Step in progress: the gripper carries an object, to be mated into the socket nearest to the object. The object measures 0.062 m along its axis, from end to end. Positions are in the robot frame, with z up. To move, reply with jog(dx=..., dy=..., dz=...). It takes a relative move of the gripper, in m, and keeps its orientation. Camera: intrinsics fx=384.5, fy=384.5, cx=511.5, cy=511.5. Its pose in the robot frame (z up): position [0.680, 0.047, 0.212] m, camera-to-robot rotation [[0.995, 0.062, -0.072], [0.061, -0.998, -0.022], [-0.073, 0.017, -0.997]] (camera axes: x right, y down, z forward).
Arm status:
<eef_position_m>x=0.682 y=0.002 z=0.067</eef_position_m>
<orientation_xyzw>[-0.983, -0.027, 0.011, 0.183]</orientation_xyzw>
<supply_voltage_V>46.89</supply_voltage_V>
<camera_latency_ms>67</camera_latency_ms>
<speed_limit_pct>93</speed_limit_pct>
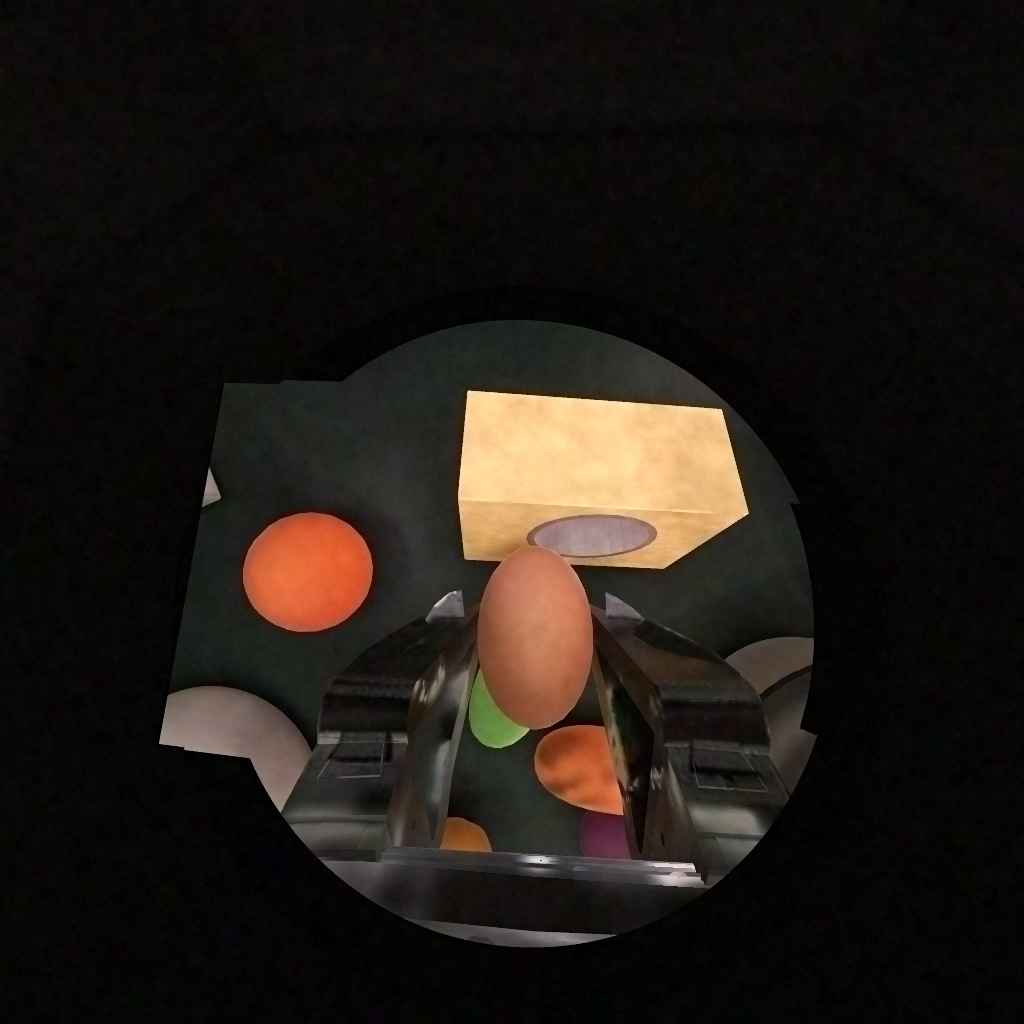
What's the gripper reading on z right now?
0.067

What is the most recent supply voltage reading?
46.89 V
